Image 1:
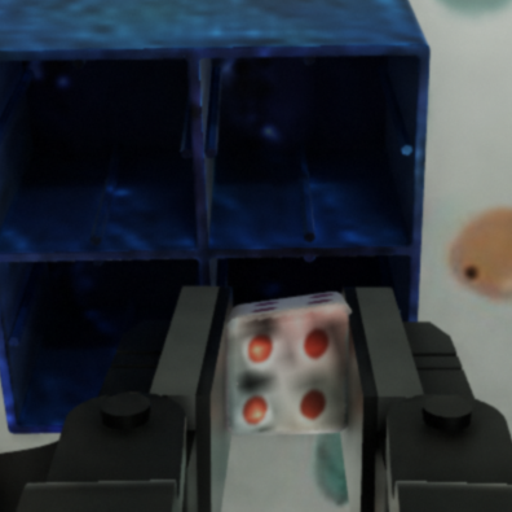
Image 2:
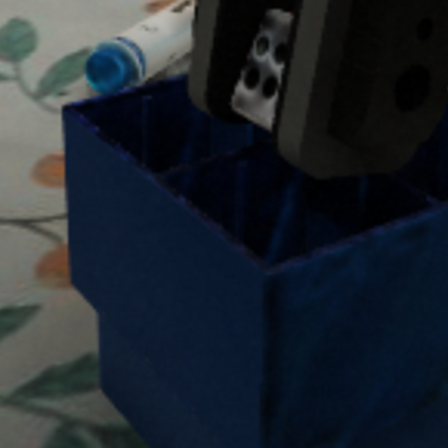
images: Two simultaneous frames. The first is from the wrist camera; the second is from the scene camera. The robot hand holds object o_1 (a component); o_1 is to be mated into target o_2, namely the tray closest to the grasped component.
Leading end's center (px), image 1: (287, 351)
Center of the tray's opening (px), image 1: (310, 342)
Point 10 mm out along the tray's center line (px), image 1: (313, 383)
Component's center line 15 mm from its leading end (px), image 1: (288, 368)
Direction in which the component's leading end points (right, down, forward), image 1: [-0.02, 0.04, 1.00]
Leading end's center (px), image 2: (297, 136)
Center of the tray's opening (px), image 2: (293, 190)
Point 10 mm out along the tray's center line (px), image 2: (295, 128)
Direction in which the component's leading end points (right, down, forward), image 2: [-0.37, 0.93, 0.07]
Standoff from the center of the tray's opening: 6.5 mm
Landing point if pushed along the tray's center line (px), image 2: (295, 175)
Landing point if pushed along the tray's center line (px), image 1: (286, 325)
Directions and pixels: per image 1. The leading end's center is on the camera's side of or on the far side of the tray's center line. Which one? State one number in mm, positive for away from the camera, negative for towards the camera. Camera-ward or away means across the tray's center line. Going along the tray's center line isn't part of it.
-3.2
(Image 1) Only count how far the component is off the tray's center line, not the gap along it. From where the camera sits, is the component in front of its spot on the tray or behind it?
in front
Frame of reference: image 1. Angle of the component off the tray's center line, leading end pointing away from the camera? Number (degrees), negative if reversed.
26
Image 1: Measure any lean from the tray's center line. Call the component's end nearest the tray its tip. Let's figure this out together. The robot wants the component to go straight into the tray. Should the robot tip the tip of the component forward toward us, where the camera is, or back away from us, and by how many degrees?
Forward toward us, 26 degrees.
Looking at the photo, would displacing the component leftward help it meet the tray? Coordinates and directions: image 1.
No
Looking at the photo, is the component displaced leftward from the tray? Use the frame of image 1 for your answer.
Yes
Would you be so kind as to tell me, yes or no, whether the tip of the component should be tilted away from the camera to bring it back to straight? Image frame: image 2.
Yes
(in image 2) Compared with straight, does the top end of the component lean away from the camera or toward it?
away
